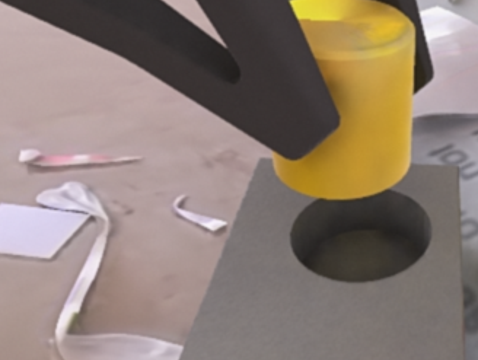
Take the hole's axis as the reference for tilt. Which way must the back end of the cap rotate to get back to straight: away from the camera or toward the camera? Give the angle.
Toward the camera, 2°
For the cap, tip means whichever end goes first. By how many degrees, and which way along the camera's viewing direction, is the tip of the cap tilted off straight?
2° toward the camera
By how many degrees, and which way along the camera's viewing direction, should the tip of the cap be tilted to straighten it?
2° away from the camera
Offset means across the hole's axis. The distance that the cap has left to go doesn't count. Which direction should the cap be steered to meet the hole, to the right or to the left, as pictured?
It should be steered to the right.
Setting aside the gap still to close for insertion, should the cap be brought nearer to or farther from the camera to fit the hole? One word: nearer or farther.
farther
